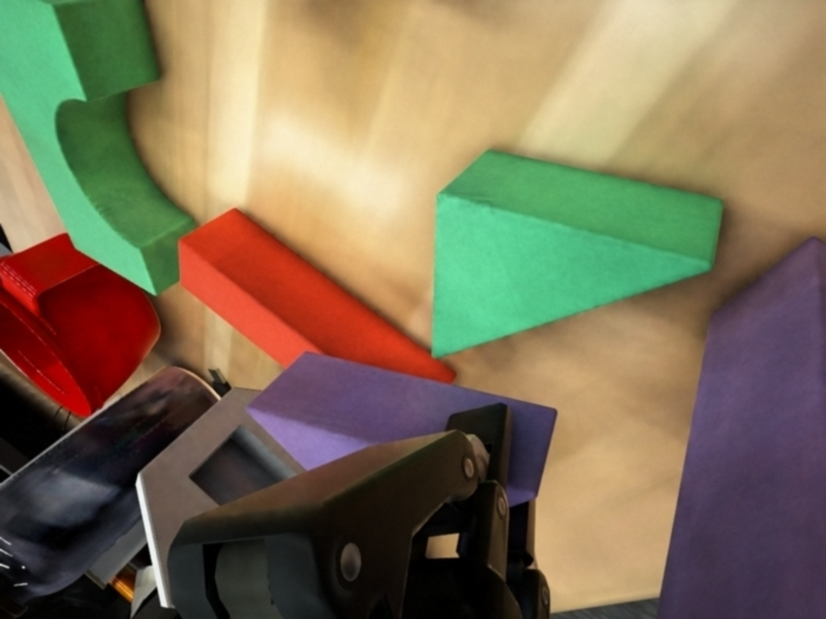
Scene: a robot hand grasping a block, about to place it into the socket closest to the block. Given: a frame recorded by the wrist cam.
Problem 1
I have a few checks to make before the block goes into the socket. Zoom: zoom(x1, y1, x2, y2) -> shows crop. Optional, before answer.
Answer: zoom(150, 199, 570, 619)
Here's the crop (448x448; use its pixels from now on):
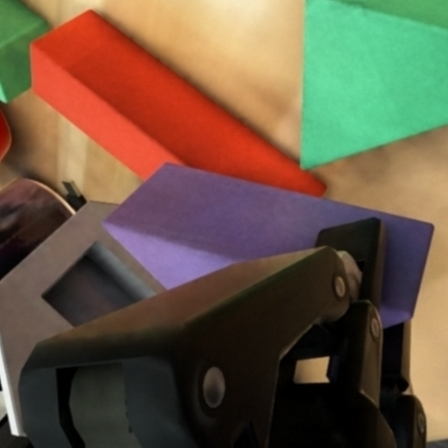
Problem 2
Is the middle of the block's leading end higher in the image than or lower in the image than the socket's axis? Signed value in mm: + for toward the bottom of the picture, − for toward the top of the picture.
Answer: -3.0
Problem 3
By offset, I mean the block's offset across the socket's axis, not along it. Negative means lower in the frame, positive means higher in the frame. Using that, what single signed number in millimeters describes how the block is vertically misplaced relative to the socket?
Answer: +3.0 mm
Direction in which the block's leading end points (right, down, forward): [-0.61, 0.51, 0.61]
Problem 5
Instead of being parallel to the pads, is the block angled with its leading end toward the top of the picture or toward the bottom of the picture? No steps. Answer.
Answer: Down
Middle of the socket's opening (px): [122, 314]
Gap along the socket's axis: 108.4 mm
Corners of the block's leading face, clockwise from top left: [98, 224], [164, 163], [292, 293], [251, 374]
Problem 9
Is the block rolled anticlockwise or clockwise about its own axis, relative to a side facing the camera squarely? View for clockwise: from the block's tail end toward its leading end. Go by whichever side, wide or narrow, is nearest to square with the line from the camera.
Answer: Anticlockwise
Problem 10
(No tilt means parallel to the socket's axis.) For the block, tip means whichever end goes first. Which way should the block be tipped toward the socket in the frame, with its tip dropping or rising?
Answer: rising
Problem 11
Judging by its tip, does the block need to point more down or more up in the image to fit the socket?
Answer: up
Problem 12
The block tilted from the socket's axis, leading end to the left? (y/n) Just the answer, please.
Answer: Yes
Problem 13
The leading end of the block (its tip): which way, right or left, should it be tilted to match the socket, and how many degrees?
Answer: Right, 9°
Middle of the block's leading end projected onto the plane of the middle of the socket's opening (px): [130, 309]
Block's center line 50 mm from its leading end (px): [287, 208]
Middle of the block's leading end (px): [204, 262]
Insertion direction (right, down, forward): [-0.48, 0.45, 0.75]
